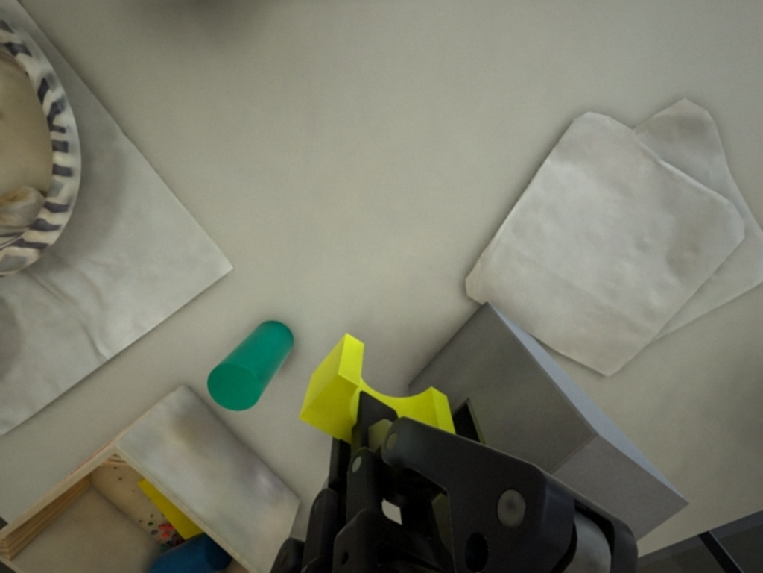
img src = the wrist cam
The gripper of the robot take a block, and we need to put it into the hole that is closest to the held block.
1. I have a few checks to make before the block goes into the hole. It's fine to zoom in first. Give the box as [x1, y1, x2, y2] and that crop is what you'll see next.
[220, 270, 510, 560]
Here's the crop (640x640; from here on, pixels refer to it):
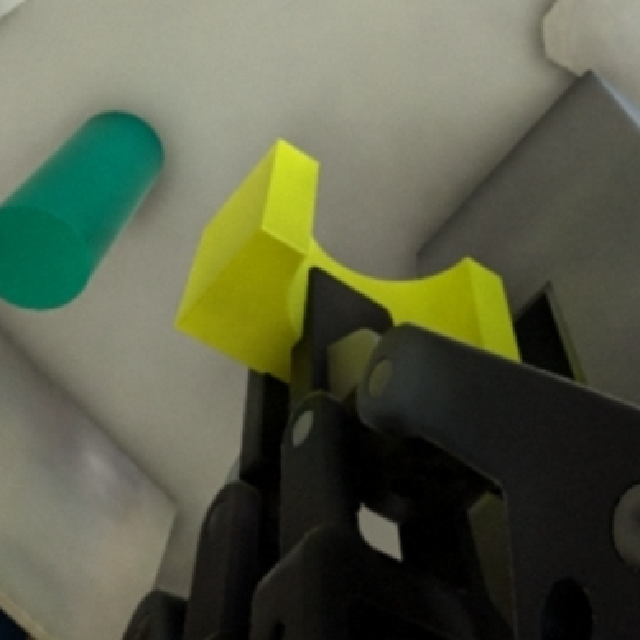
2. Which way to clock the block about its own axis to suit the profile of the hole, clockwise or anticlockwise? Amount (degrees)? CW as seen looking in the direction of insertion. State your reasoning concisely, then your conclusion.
Across its leading end, its midline runs from (424, 403) to (512, 325)
Matched to the hole, that would run from (424, 409) to (510, 320)
So it's rolled about 5° clockwise
So: anticlockwise, 5°
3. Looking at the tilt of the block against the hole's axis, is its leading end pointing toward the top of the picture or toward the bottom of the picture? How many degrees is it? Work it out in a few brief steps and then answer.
Leading end at (466, 365)
50 mm back along its center line: (273, 252)
If it were straight, that would be at (278, 235)
The difference has a component of 16.6 px toward the bottom of the picture
At about 5.18 px/mm, that's 16.6 / 5.18 = 3.2 mm
Its rear end leans asin(3.2 / 50) = 4° that way, so its leading end points toward the top of the picture
So: up, 4°
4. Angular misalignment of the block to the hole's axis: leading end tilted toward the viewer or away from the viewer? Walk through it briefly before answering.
If it were straight, the block would be seen about 62° from end-on
It's seen about 57° from end-on
Its rear end leans 62 - 57 = 5° toward the viewer, so its leading end points away from the viewer
So: away
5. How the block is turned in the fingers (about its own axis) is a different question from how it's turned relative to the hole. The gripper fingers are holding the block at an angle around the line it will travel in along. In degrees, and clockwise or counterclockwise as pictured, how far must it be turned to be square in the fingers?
7 degrees, counterclockwise
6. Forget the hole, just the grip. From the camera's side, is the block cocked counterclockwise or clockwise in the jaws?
clockwise
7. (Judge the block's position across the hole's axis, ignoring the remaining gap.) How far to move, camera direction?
8.0 mm toward the camera.
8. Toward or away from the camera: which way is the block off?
Away from the camera
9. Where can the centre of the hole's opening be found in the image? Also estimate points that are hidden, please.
(508, 393)
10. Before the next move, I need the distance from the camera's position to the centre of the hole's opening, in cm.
17.0 cm
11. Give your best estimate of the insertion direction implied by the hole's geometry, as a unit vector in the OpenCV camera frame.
[0.79, 0.59, 0.13]
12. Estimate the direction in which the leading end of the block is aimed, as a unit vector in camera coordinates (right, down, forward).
[0.80, 0.55, 0.23]
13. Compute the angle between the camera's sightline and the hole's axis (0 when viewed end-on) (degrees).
59°
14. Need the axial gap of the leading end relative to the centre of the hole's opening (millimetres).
6.7 mm
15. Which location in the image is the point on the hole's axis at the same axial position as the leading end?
(483, 376)
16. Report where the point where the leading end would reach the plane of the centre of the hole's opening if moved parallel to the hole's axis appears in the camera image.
(490, 382)
